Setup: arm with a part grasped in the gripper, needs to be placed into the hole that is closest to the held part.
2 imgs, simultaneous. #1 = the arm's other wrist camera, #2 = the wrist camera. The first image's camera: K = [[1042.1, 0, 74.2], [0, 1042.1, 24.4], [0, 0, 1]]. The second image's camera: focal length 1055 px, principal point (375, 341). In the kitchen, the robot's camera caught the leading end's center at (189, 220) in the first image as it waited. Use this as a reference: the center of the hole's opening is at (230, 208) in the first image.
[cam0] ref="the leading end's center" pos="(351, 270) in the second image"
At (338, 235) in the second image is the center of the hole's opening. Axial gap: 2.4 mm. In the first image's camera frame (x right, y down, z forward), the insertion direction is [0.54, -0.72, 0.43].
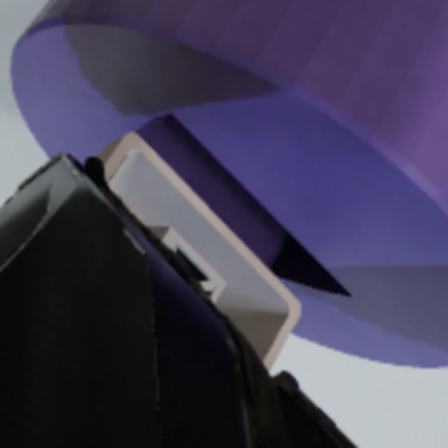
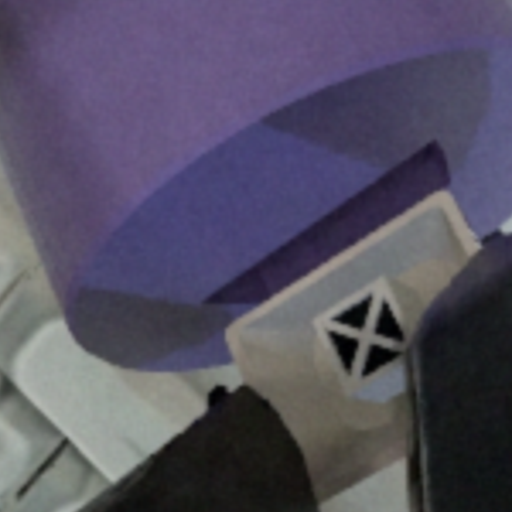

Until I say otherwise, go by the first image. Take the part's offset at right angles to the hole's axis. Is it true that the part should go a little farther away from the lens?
No

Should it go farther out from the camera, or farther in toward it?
Farther in toward the camera, 2 mm.

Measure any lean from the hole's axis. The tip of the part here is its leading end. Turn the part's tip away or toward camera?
toward

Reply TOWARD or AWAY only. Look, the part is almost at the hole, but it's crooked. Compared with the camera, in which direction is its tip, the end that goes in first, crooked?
AWAY

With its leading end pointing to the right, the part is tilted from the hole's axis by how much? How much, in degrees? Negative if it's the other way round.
0.0

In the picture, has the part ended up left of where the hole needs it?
Yes
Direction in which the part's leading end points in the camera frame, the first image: [0.53, -0.70, 0.48]
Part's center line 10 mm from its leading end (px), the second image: (397, 369)
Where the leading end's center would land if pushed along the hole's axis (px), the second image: (340, 248)
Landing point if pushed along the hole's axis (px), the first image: (203, 199)

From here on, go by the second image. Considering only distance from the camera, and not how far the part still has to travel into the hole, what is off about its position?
It is too far from the camera

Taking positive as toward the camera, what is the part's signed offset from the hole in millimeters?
-3 mm
